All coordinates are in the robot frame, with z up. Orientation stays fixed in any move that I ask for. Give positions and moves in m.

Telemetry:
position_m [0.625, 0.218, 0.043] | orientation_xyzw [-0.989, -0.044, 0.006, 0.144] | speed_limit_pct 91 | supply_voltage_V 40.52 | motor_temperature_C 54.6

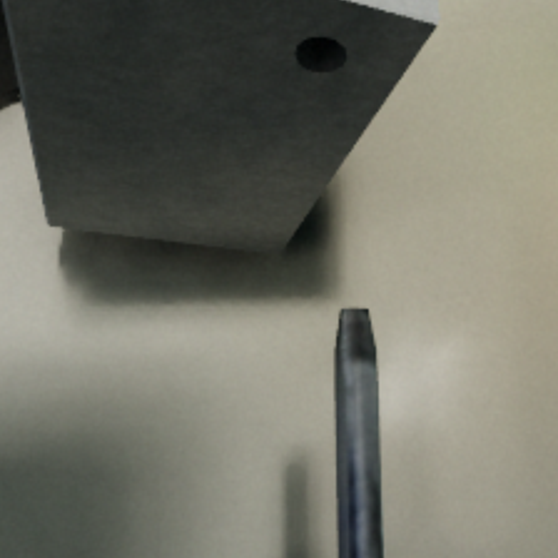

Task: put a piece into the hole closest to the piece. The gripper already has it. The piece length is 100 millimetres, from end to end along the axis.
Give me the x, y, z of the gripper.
[0.625, 0.218, 0.043]
